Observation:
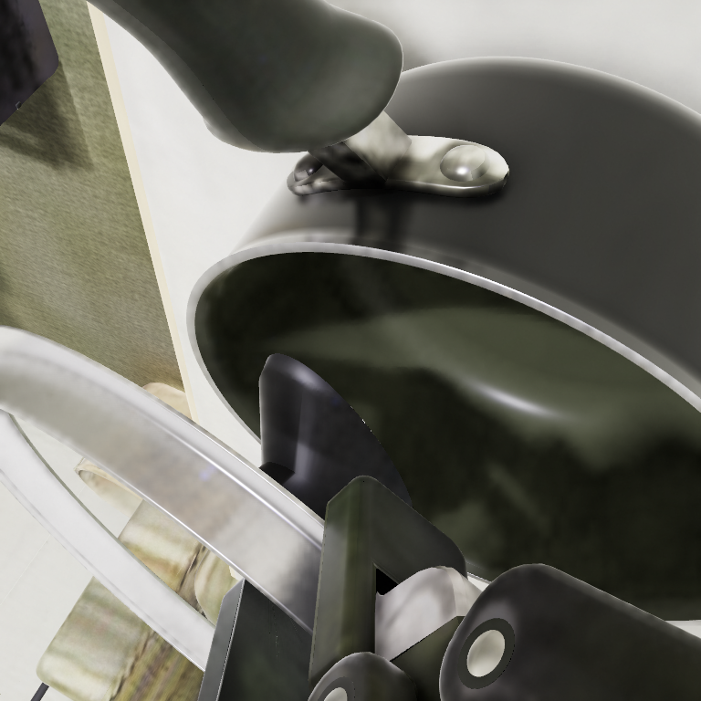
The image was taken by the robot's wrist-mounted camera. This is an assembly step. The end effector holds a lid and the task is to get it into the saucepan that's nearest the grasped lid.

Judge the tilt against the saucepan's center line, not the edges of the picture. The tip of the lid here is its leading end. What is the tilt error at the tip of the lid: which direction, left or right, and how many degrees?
Right, 9°
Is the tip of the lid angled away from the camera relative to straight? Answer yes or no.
yes
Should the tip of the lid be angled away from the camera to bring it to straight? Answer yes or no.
no
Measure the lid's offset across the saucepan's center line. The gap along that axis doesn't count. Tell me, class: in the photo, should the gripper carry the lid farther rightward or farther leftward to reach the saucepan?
It should carry it farther rightward.
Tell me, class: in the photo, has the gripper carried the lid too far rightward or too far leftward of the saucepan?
It has carried it too far leftward.
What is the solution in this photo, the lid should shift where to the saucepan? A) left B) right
B
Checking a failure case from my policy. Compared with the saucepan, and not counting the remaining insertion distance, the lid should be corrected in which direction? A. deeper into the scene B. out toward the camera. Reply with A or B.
B
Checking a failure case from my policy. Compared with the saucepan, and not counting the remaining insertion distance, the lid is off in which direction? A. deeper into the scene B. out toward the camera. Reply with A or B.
A
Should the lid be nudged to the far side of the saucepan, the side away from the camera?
No
